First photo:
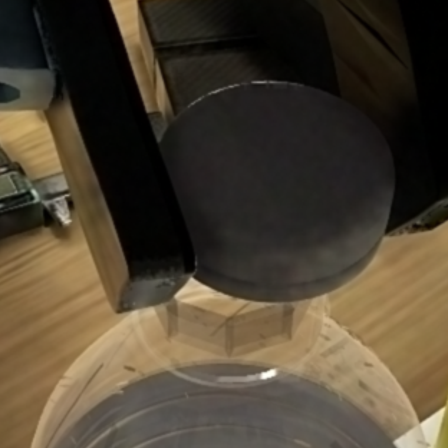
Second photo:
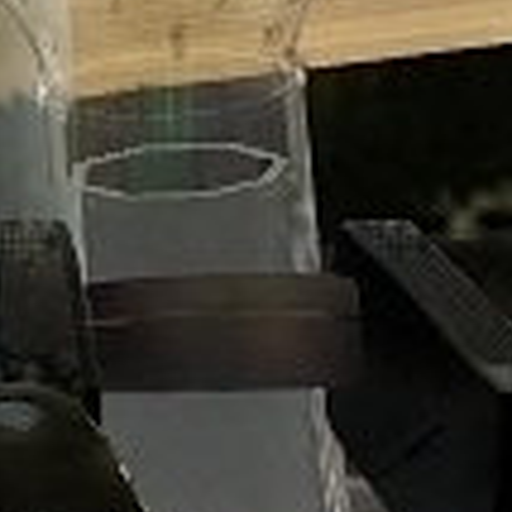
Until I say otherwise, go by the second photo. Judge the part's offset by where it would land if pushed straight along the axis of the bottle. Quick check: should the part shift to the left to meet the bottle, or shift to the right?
It should shift to the left.
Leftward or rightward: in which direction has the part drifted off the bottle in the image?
Rightward
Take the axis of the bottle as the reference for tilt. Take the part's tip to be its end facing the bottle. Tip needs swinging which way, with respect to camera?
Away from the camera.
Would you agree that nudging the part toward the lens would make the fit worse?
No
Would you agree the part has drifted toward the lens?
No
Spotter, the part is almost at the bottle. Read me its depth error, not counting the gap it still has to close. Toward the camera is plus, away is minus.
-4 mm
